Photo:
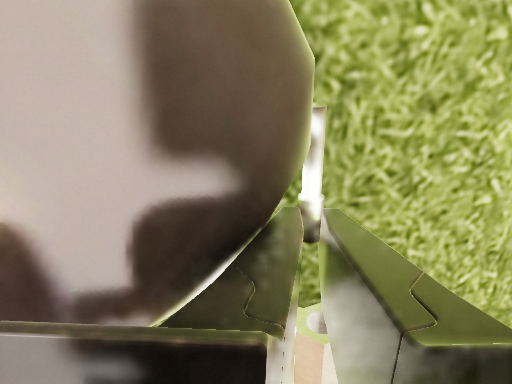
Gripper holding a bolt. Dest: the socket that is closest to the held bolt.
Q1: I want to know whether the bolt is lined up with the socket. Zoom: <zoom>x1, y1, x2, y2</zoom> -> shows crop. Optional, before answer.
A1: <zoom>150, 84, 450, 384</zoom>
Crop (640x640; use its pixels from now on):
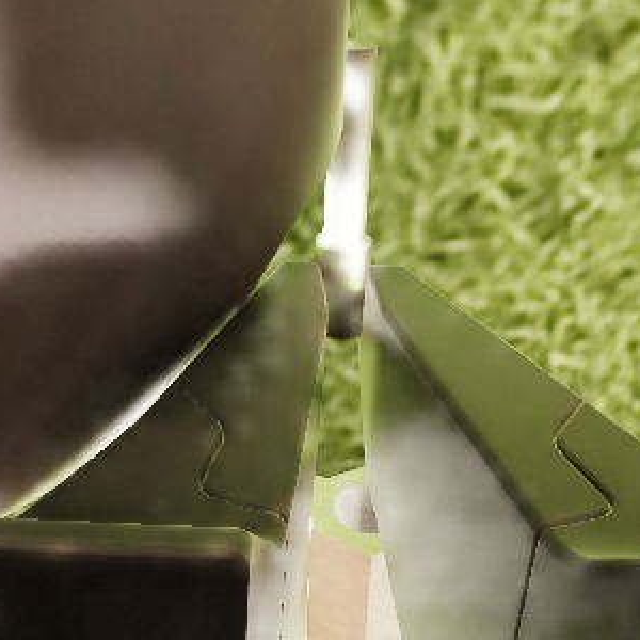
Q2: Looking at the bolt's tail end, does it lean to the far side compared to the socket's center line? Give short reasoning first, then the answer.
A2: Leading end at (339, 325)
30 mm back along its center line: (354, 54)
If it were straight, that would be at (351, 57)
The difference has a component of 3.8 px to the far side
At about 3.13 px/mm, that's 3.8 / 3.13 = 1.2 mm
Its tail end leans asin(1.2 / 30) = 2° that way, so its leading end points to the near side
Answer: yes
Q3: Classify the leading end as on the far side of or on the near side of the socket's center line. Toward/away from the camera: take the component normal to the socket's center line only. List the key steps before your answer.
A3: Leading end at (339, 325), socket at (369, 508)
Gap along the axis ≈ 26.9 mm
Pushed straight in, it lands at (330, 514)
Its miss has a component of 10.0 px to the near side
Scale that way ≈ 5.73 px/mm
Offset = 10.0 / 5.73 = 1.7 mm
Answer: near side
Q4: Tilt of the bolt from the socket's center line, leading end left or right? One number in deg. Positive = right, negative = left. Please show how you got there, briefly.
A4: Leading end at (339, 325)
30 mm back along its center line: (354, 54)
If it were straight, that would be at (351, 57)
The difference has a component of 1.7 px right
At about 10.5 px/mm, that's 1.7 / 10.5 = 0.2 mm
Its tail end leans asin(0.2 / 30) = 0° that way
Answer: 0
